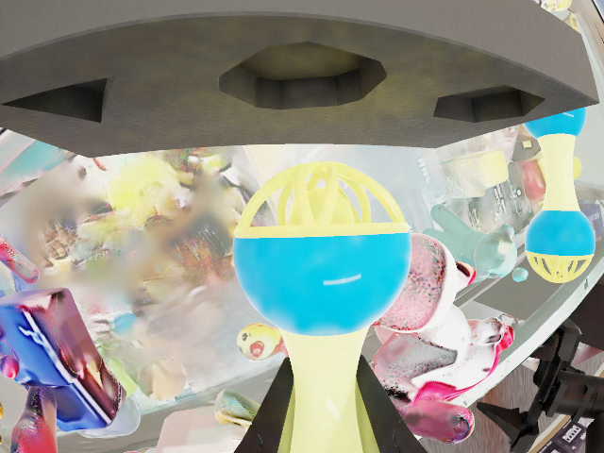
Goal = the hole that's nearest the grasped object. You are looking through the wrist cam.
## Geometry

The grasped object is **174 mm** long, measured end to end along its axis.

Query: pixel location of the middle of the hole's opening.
[302, 84]
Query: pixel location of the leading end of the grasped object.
[319, 163]
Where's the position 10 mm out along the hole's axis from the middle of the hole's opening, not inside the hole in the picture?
[303, 114]
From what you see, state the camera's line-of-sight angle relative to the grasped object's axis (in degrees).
78 degrees
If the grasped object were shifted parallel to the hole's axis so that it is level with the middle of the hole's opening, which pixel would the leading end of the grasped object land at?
[316, 106]
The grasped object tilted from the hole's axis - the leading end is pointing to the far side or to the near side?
Far side
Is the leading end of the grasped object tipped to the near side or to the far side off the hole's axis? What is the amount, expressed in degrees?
Far side, 4 degrees
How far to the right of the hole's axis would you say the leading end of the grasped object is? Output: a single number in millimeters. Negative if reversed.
4.2
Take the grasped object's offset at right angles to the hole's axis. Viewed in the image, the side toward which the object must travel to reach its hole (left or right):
Left
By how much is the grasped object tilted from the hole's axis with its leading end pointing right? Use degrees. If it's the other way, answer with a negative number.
1
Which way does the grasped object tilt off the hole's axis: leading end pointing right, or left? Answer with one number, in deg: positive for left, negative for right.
-1
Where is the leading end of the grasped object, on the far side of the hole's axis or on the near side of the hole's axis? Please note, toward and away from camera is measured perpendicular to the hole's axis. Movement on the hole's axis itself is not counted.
Far side
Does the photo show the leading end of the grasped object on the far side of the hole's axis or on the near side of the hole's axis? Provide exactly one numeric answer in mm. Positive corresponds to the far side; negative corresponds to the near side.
22.5
